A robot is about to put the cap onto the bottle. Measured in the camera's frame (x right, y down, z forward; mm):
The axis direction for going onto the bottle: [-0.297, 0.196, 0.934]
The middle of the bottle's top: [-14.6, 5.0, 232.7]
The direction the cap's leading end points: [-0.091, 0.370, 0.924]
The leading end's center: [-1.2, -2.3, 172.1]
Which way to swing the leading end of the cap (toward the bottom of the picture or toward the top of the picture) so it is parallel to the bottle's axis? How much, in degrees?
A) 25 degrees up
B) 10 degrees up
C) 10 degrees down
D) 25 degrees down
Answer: B
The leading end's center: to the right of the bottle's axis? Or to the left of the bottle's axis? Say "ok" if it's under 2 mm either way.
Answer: left
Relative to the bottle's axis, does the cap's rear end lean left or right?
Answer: left
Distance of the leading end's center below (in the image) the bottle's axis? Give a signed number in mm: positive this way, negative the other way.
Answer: 5.3
